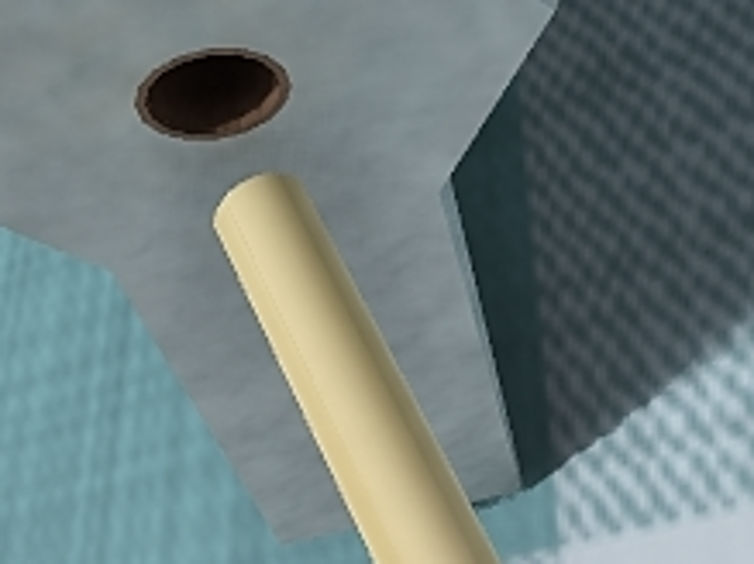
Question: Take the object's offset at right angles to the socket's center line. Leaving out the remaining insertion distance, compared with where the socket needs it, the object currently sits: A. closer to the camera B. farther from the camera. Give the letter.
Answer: B

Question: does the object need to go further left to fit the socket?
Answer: yes

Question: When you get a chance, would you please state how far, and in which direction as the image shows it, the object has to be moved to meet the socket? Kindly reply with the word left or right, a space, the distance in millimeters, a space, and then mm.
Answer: left 1 mm

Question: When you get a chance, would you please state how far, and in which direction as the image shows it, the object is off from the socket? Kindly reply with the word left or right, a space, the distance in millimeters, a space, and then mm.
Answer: right 1 mm

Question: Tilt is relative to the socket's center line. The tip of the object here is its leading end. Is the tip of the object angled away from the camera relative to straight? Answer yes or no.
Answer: yes

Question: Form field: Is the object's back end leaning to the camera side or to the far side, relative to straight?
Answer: The back end leans 2° to the camera side.

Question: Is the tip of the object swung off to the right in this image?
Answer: No.
